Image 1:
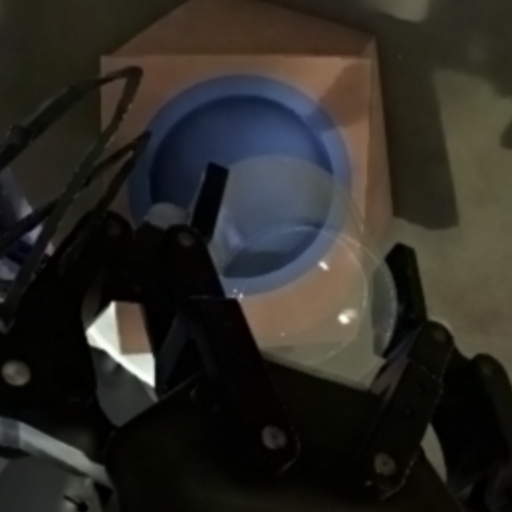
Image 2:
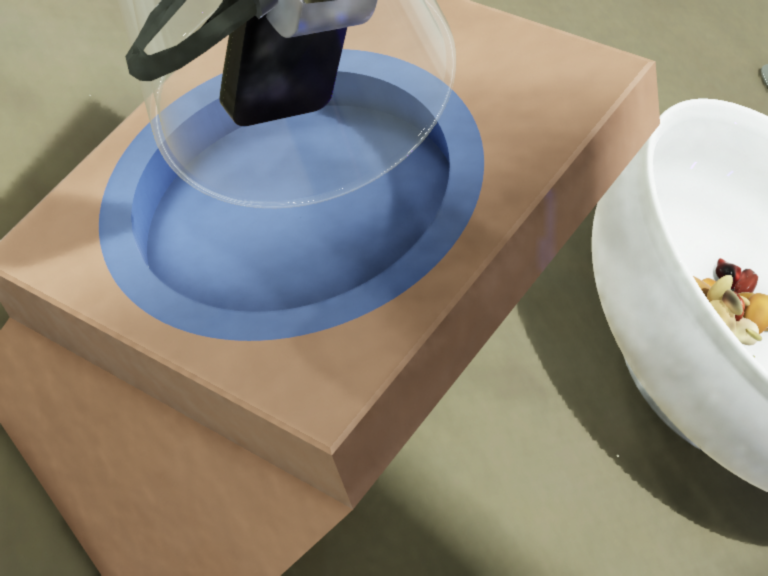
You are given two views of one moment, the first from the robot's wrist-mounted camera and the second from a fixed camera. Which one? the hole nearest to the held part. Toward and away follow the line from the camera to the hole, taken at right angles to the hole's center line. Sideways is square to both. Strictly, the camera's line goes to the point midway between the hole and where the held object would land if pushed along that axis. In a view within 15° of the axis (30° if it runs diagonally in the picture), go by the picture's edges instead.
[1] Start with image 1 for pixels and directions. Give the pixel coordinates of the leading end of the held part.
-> (273, 248)

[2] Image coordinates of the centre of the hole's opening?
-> (242, 189)

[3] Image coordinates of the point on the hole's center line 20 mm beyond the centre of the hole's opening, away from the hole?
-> (247, 201)

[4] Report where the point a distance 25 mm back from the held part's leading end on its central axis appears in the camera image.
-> (281, 263)

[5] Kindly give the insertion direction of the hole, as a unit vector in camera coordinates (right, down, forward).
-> [-0.25, -0.25, 0.94]

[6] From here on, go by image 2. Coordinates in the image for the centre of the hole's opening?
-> (288, 183)

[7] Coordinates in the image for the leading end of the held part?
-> (301, 81)

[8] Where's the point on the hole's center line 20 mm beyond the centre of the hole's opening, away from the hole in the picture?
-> (267, 123)

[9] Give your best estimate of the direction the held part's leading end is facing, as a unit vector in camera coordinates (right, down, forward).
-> [0.21, 0.54, 0.82]

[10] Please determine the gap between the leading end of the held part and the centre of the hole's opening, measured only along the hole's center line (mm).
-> 8.2

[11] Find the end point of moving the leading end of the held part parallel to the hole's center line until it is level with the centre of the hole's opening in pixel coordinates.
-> (309, 106)

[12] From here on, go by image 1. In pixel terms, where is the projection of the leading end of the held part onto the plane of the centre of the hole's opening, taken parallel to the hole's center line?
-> (270, 242)

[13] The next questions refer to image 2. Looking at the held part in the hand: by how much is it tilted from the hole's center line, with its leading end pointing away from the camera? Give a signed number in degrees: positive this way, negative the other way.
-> +6

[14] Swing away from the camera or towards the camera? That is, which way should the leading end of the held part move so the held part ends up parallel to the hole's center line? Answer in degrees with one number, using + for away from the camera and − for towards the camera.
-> -6

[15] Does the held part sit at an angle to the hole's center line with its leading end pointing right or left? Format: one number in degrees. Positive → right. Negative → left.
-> +3

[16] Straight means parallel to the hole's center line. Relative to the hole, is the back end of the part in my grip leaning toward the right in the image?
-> No

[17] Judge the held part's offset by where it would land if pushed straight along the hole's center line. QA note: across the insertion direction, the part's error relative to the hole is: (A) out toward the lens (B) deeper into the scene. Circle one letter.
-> B

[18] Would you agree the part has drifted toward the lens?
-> No

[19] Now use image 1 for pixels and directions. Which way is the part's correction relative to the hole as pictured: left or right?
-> Left

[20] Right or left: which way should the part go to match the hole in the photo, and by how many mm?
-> Left, 0.8 mm
